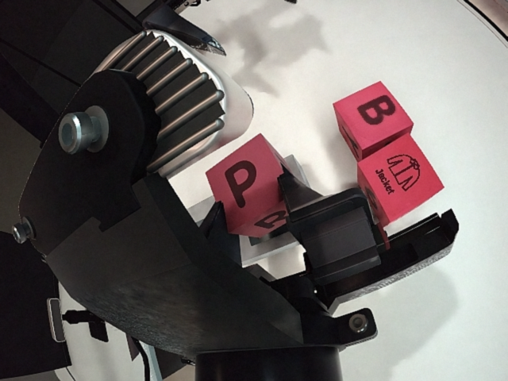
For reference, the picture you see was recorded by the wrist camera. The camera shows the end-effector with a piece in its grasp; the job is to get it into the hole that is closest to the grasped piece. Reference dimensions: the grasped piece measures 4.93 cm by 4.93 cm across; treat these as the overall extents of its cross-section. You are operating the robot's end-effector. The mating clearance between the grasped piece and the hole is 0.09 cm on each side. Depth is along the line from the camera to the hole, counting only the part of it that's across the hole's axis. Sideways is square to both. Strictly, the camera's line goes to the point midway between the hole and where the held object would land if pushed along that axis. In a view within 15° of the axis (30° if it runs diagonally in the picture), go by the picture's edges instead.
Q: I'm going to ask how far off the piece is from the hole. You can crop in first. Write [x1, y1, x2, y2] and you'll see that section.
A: [180, 90, 370, 280]
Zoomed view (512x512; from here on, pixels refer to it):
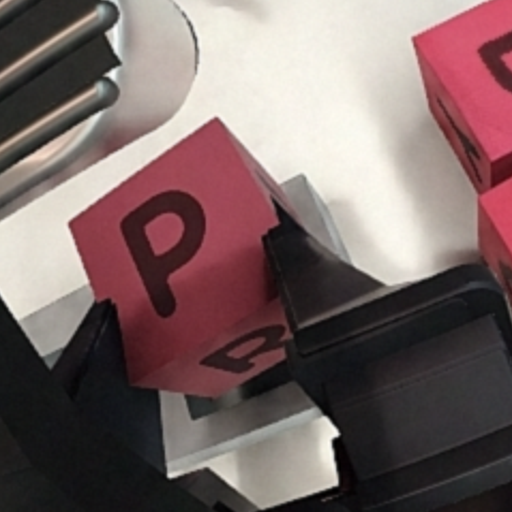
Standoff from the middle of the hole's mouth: 8.9 mm
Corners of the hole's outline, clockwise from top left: (150, 283), (279, 218), (337, 362), (192, 421)
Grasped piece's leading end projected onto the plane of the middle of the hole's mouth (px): (258, 296)
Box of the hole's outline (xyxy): [150, 218, 337, 421]
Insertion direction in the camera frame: [0.43, 0.24, 0.87]
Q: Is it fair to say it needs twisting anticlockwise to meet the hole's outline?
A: No
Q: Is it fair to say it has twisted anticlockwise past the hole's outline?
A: Yes
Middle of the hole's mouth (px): (236, 320)
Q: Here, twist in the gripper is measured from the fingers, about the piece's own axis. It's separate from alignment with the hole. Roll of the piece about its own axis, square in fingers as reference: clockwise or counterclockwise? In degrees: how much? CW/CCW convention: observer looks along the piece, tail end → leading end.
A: 8° counterclockwise
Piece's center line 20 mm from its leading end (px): (222, 275)
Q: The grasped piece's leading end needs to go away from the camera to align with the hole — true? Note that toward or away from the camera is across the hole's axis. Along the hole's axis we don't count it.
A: Yes
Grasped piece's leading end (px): (248, 290)
